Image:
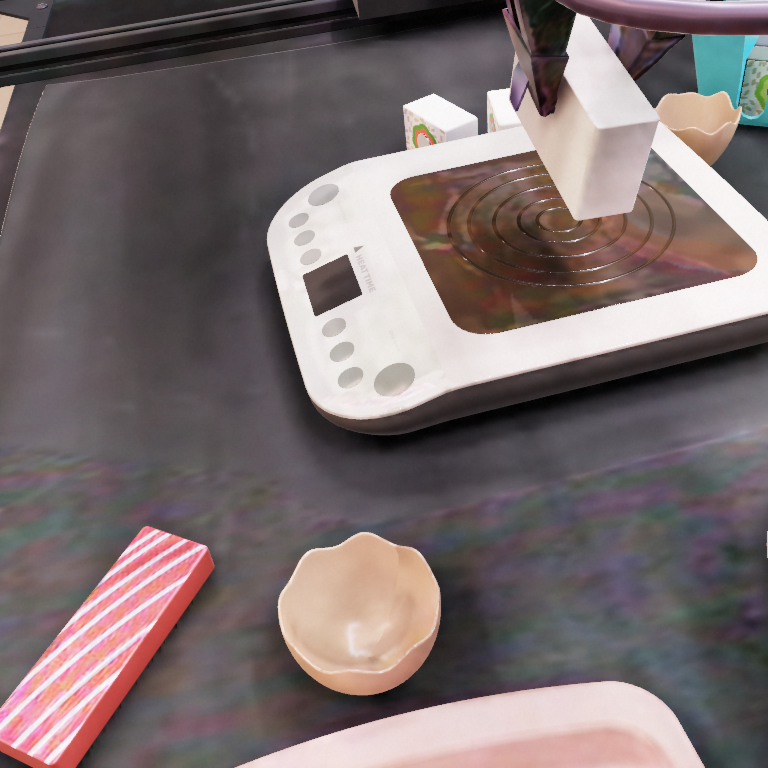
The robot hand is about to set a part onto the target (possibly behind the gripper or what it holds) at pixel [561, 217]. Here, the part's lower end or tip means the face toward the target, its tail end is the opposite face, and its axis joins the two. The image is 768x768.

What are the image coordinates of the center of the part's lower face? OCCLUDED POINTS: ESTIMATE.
(566, 152)
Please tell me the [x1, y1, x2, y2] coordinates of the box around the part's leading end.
[507, 91, 633, 222]
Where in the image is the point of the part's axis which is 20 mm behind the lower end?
(577, 103)
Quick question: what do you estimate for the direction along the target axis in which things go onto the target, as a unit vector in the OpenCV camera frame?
[0.10, 0.73, 0.67]
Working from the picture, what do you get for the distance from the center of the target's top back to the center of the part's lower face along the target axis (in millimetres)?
37.1
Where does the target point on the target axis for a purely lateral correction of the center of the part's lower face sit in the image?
(564, 129)
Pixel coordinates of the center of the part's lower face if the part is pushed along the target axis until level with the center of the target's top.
(563, 241)
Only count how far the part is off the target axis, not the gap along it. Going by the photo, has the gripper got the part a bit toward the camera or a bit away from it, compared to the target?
A bit toward the camera, 16.9 mm.
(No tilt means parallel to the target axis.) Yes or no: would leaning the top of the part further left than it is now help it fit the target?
yes
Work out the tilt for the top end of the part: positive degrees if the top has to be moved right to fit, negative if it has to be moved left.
-8°
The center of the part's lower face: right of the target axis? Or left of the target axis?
Right
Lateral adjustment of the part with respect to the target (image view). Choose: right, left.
Left
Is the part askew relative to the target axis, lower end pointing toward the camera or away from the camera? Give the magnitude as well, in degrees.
9° away
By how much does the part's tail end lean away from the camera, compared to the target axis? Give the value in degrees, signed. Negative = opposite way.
-9
